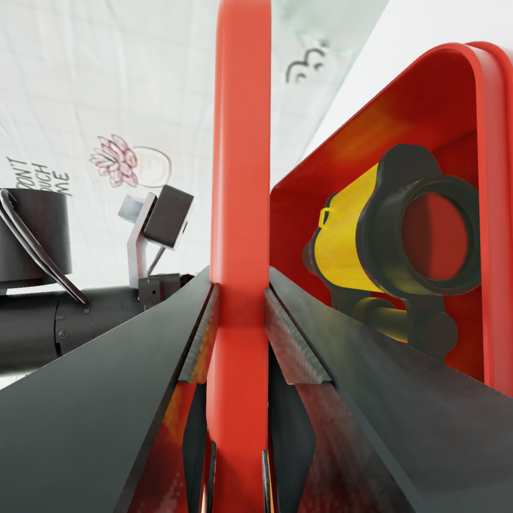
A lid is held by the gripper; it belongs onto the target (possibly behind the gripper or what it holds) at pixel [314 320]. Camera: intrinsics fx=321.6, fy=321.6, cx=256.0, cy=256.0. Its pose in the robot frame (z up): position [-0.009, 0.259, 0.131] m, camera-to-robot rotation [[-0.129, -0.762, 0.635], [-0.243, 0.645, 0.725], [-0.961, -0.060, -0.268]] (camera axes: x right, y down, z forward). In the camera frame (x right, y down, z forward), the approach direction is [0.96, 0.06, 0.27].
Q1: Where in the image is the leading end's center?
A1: (257, 300)

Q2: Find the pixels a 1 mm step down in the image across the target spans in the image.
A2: 2.1

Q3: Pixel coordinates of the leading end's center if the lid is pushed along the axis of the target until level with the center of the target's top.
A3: (307, 301)

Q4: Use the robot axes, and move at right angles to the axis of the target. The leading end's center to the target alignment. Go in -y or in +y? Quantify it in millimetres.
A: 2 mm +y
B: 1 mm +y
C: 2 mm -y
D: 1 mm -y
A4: C

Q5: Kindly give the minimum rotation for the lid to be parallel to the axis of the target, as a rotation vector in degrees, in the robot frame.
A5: [13, -7, 0]

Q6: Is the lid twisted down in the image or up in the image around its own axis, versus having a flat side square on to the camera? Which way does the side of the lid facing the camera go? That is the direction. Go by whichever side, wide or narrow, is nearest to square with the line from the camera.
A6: Down

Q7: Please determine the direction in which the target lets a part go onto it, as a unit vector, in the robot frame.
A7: [0.00, 0.00, -1.00]

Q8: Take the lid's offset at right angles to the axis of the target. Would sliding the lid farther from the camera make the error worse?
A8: Yes

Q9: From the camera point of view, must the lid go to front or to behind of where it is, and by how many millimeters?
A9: To front, 8 mm

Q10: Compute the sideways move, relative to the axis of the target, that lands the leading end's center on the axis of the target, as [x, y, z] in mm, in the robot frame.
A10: [-12.1, -2.0, 0.0]

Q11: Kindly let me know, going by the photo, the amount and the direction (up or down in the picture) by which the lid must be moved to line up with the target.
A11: Down, 9 mm

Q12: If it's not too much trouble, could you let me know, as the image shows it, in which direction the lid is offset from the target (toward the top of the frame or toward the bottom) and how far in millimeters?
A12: Toward the top of the frame, 9 mm

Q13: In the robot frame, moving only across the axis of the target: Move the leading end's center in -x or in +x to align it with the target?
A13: -x

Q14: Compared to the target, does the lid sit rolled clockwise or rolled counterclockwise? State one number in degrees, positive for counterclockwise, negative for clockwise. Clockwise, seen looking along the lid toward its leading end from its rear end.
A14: 0

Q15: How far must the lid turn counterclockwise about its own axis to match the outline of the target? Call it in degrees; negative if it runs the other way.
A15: 0

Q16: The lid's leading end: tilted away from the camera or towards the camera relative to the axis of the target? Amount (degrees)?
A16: 15° towards

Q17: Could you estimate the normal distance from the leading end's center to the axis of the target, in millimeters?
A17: 12
